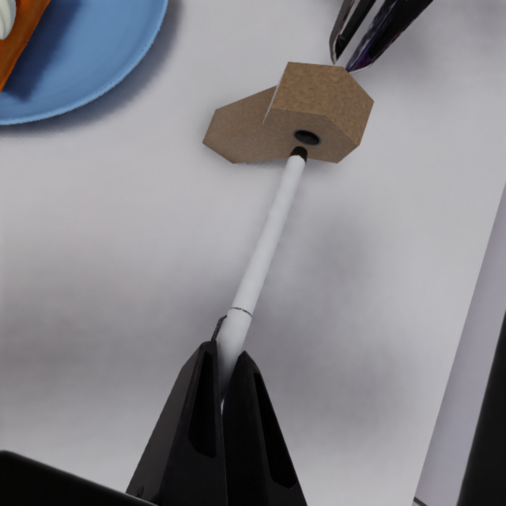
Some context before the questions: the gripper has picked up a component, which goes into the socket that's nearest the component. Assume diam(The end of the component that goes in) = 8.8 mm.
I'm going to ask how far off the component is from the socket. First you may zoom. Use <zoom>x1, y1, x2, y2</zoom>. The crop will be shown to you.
<zoom>230, 110, 340, 220</zoom>
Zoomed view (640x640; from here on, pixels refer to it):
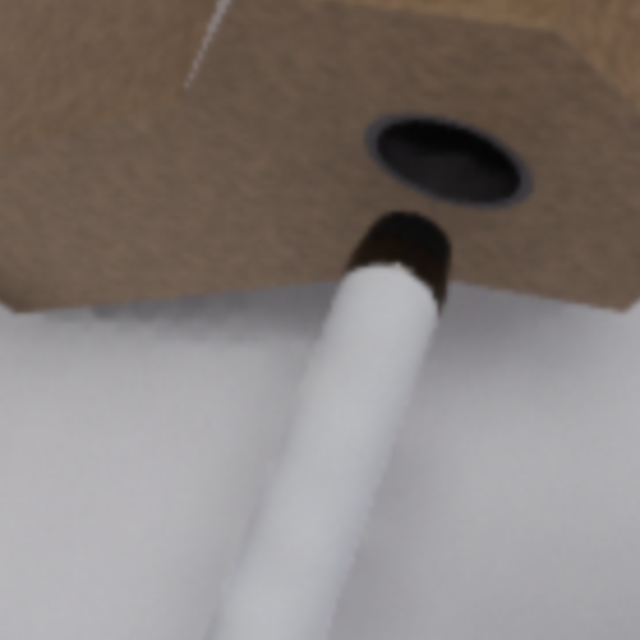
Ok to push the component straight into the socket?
Not yet. Tilt the component's rear end 19° further from the camera, pivoting on its leading end. Move the component 3.1 mm nearer to the camera. Then slide it straight in.
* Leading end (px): [415, 227]
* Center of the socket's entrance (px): [448, 162]
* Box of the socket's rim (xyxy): [377, 120, 520, 202]
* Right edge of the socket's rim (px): [519, 187]
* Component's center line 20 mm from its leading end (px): [351, 400]
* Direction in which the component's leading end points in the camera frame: [0.31, -0.82, 0.48]
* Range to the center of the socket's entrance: 21.0 cm
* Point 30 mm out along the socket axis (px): [332, 485]
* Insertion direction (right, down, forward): [0.34, -0.93, 0.16]
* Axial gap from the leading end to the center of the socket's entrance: 5.0 mm
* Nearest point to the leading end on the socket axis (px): [429, 215]
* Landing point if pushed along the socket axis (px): [434, 175]
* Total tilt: 19°
